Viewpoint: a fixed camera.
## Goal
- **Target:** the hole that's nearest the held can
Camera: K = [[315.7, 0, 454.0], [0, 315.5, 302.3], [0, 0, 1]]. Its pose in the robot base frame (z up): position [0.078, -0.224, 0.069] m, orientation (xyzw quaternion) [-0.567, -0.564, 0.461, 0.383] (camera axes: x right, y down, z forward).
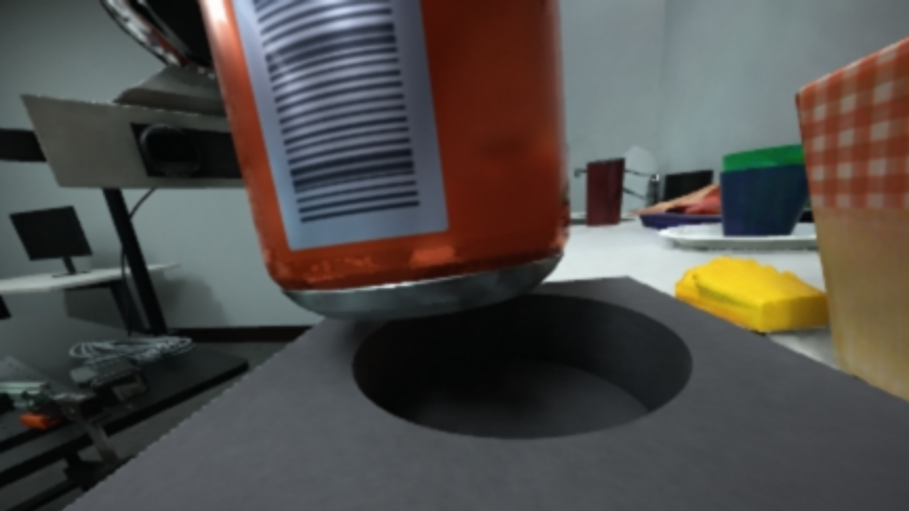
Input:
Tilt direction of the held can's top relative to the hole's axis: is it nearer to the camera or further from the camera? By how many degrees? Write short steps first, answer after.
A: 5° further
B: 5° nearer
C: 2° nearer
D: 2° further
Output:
If it were straight, the held can would be seen about 76° from end-on
It's seen about 81° from end-on
Its top leans 81 - 76 = 5° further from the camera, so its bottom points nearer to the camera
Answer: A
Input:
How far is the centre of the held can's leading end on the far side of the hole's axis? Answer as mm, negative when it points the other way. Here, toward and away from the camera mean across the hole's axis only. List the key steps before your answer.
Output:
Bottom at (430, 291), hole at (507, 334)
Gap along the axis ≈ 9.6 mm
Pushed straight in, it lands at (435, 327)
Its miss has a component of 11.9 px further from the camera
Scale that way ≈ 1.55 px/mm
Offset = 11.9 / 1.55 = 7.7 mm
Answer: +7.7
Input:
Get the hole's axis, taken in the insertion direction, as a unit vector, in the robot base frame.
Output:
[0.00, 0.00, -1.00]
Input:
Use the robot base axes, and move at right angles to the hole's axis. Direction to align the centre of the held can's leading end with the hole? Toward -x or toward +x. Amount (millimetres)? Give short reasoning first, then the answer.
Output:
Move to the right ≈ 17.0 mm, along [-0.05, 1.00, 0.00]
Move further from the camera ≈ -7.7 mm, along [-1.00, -0.05, 0.00]
x: 17.0 × -0.05 + -7.7 × -1.0 = 6.8 mm
Answer: 6.8 mm +x
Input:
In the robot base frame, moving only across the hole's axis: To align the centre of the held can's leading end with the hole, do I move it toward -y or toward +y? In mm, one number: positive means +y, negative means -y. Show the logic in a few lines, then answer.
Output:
Move to the right ≈ 17.0 mm, along [-0.05, 1.00, 0.00]
Move further from the camera ≈ -7.7 mm, along [-1.00, -0.05, 0.00]
y: 17.0 × 1.0 + -7.7 × -0.05 = 17.4 mm
Answer: +17.4
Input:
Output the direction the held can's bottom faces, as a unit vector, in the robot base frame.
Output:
[0.07, 0.03, -1.00]
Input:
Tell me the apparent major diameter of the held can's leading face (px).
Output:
239
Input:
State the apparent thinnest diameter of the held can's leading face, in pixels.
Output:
41
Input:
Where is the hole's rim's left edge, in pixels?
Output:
(359, 345)
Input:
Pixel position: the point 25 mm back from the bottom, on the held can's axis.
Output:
(415, 183)
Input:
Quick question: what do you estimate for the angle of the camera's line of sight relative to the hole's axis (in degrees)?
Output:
67
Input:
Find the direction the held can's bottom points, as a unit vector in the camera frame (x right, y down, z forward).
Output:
[0.12, 0.97, 0.21]
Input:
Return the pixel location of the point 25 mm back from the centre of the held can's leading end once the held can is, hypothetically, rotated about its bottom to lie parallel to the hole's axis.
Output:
(418, 181)
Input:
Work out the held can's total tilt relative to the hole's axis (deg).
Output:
5
